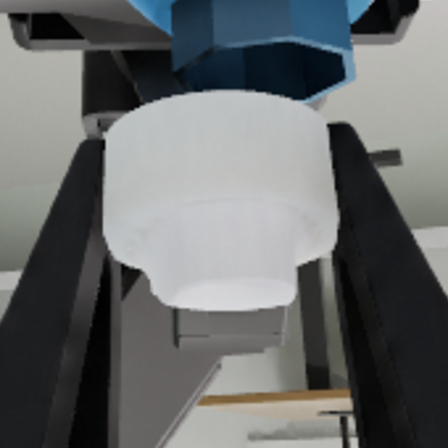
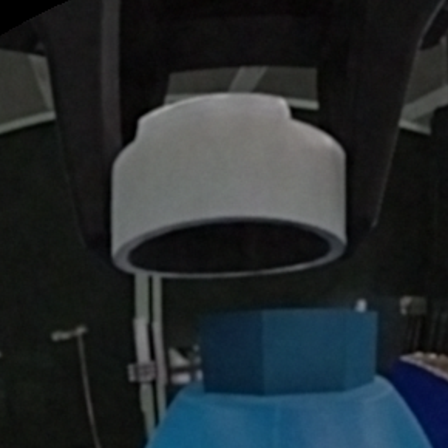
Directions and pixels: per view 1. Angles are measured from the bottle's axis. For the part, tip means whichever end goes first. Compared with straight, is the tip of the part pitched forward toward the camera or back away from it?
The tip is pitched back away from the camera.
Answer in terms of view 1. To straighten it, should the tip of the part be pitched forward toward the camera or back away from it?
The tip should be pitched forward toward the camera.
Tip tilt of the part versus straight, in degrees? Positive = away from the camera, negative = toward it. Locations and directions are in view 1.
+6°
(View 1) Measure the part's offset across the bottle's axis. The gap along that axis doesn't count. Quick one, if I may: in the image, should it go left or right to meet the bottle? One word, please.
right
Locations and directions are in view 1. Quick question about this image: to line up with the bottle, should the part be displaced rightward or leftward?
It should be displaced rightward.
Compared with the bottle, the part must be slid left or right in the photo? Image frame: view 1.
Right
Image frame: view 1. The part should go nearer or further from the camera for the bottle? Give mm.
Nearer, 2.3 mm.
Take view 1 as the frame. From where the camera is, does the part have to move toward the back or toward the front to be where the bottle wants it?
front
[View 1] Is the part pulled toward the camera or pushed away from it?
pushed
